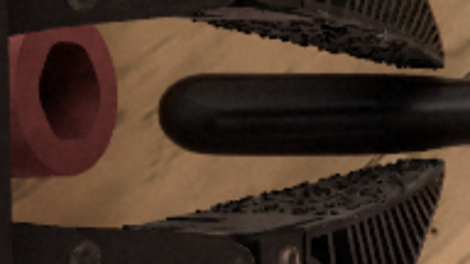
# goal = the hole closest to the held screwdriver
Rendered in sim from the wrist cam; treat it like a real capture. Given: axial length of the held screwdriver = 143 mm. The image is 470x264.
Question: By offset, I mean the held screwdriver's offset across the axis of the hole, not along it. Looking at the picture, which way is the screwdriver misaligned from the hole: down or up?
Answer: Down

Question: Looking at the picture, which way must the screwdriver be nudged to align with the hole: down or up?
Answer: Up

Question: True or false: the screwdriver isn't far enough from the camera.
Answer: False

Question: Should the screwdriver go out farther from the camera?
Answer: No

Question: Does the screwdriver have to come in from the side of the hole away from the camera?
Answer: Yes
